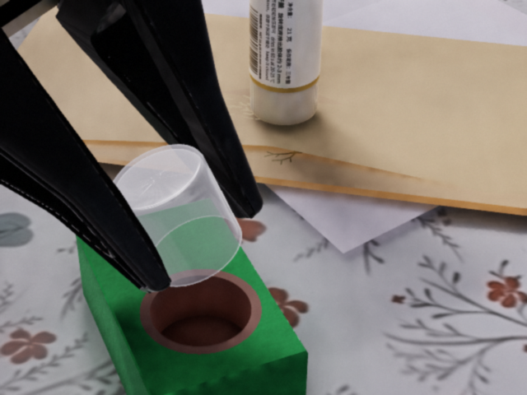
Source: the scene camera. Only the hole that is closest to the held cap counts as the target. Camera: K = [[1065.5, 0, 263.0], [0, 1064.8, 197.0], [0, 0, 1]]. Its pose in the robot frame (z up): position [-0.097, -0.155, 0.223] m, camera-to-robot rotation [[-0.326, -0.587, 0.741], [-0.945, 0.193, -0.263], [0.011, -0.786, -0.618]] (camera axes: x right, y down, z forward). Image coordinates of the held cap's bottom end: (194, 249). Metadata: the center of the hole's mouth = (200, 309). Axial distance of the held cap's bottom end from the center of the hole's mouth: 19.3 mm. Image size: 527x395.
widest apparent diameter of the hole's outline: 101 px
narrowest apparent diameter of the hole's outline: 70 px
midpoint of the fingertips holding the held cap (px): (203, 244)
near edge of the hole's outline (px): (202, 346)
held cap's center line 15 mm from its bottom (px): (171, 207)
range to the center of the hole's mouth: 28.5 cm
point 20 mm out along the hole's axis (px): (198, 252)
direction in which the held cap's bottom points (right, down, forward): [0.34, 0.73, 0.59]
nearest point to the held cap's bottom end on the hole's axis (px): (198, 254)
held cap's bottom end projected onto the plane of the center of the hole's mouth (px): (196, 304)
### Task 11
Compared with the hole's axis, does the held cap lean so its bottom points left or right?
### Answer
right
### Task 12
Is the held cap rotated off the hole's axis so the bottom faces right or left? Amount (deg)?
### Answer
20 degrees right
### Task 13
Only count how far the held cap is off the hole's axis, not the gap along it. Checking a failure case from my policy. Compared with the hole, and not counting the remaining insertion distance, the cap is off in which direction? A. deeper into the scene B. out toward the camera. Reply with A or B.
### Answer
A
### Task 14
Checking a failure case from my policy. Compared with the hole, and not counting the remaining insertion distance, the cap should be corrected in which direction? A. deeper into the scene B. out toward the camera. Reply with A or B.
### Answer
B
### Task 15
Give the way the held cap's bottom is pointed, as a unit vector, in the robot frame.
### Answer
[-0.11, -0.33, -0.94]
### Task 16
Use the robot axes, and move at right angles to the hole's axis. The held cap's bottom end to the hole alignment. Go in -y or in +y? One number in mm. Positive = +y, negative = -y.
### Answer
-0.5
